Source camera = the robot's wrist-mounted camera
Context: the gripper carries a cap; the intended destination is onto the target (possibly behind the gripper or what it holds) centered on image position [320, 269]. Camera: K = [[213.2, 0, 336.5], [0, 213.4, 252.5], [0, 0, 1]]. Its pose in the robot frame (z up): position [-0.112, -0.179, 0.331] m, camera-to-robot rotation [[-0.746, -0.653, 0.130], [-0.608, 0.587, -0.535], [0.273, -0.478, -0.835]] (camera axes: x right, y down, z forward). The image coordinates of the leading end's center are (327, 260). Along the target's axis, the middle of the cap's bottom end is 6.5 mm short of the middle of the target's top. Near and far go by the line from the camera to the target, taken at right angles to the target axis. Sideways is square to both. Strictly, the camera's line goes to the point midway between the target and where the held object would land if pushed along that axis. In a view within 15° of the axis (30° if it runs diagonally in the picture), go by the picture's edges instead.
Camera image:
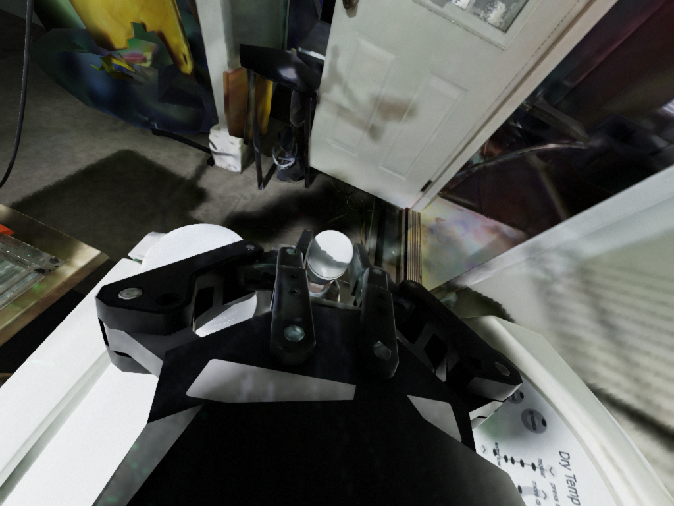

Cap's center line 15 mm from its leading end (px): (332, 251)
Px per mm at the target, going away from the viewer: 1.2
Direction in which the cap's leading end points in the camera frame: [-0.23, 0.42, 0.88]
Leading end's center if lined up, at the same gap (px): (322, 266)
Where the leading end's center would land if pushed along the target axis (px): (325, 264)
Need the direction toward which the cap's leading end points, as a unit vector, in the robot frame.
[0.01, -0.08, -1.00]
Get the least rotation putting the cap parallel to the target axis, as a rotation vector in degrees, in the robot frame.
[5, 1, 0]
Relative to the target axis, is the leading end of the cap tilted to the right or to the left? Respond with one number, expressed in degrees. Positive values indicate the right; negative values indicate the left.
1
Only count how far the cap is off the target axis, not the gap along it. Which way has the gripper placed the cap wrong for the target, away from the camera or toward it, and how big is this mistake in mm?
Away from the camera, 6.6 mm.
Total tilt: 5°
